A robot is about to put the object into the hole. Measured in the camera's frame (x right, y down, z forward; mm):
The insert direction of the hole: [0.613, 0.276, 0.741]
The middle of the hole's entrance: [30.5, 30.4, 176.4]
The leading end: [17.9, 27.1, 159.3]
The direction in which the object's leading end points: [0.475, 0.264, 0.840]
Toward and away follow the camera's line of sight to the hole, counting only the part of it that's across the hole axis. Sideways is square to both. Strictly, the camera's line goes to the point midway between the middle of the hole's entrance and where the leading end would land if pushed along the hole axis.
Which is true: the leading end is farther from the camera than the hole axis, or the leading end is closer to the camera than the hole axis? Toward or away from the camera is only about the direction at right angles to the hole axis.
closer

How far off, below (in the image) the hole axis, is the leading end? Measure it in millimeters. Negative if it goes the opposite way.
2

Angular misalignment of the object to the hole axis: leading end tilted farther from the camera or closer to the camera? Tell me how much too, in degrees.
farther, 10°
